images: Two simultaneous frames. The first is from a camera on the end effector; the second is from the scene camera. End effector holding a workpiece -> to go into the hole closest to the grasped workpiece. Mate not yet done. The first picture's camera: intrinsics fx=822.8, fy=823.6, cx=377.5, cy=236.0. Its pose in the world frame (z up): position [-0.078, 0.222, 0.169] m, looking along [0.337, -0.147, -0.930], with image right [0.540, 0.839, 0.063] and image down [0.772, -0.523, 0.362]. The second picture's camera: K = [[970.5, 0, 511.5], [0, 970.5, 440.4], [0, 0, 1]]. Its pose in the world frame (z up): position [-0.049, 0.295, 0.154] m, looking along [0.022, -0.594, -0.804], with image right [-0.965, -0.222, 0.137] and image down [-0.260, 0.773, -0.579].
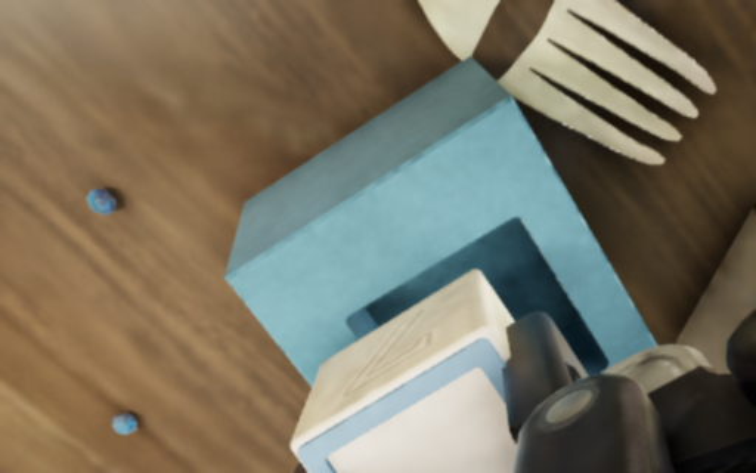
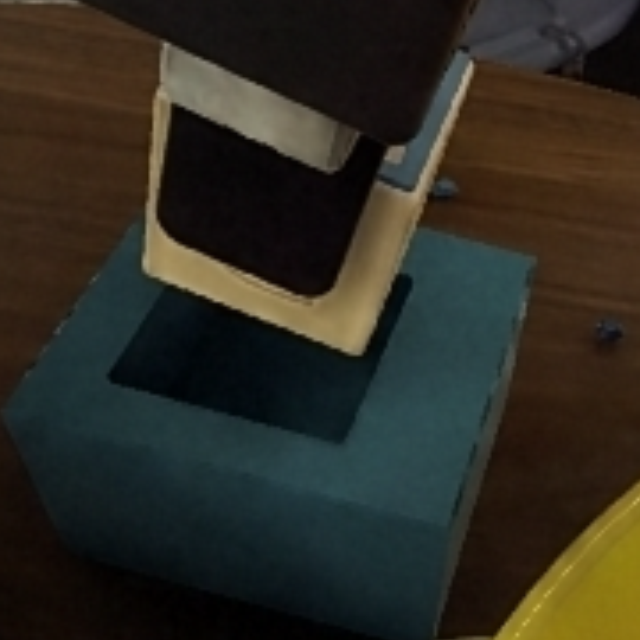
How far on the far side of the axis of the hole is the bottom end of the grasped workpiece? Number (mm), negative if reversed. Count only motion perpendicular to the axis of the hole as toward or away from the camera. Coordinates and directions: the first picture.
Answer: 1.1
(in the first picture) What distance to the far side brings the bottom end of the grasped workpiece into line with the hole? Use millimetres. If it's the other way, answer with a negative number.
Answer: -1.1
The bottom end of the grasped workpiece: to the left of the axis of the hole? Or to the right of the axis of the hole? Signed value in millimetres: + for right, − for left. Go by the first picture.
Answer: -7.3
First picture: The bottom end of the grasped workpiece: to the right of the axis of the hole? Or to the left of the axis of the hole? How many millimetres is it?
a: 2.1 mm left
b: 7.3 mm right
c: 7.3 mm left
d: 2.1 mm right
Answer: c
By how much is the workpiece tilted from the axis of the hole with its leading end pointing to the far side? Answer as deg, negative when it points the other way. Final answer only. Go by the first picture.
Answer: 11
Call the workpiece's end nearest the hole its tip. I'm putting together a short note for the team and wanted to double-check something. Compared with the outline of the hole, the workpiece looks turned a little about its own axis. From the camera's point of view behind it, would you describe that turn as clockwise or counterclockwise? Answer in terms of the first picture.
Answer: Counterclockwise
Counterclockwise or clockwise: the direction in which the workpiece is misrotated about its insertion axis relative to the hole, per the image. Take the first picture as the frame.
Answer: counterclockwise
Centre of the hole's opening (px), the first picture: (480,342)
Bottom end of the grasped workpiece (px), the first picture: (449,390)
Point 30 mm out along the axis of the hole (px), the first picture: (519,449)
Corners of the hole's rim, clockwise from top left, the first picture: (342,319), (517,212), (611,365), (447,458)
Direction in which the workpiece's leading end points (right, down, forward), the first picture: [0.07, -0.20, 0.98]
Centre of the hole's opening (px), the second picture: (270,325)
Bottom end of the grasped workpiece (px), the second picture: (290,245)
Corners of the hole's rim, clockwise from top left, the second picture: (205,221), (415,277), (345,446), (103,380)
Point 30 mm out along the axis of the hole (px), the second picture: (254,156)
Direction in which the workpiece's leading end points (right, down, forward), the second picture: [-0.34, 0.53, 0.78]
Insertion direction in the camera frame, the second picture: [-0.14, 0.58, 0.80]
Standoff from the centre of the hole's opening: 9.5 mm
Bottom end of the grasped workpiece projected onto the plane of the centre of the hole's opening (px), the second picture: (293,292)
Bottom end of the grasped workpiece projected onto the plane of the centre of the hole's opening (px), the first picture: (441,360)
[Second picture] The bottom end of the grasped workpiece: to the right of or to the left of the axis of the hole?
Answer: Right
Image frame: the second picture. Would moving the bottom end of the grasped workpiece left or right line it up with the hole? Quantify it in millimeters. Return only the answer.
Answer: Left, 3.7 mm
